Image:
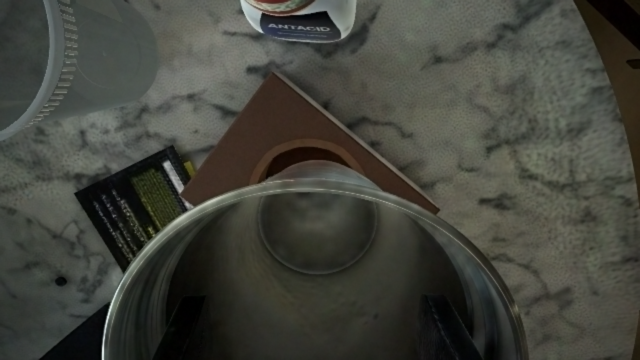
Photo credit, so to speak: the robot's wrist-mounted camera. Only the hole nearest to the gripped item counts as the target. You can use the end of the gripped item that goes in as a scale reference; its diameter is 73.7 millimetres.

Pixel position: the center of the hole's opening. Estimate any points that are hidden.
[308, 199]
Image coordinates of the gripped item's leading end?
[318, 216]
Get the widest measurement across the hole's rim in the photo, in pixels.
107
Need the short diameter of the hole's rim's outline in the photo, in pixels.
102
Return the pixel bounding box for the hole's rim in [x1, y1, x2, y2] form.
[255, 146, 362, 249]
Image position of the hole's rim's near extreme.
[317, 146]
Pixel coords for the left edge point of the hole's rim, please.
[255, 190]
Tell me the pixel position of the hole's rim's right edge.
[362, 207]
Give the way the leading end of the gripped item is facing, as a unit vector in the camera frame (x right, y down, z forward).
[0.00, -0.22, 0.97]
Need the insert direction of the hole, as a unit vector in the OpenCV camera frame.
[0.03, -0.23, 0.97]
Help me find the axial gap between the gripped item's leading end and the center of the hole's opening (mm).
56.6
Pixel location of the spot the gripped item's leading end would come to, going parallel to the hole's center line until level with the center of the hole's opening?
[321, 190]
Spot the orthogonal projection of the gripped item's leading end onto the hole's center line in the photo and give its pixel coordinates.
[302, 227]
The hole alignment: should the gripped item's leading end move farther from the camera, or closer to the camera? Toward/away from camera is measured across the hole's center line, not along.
Farther
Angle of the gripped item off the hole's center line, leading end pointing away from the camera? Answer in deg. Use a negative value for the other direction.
0
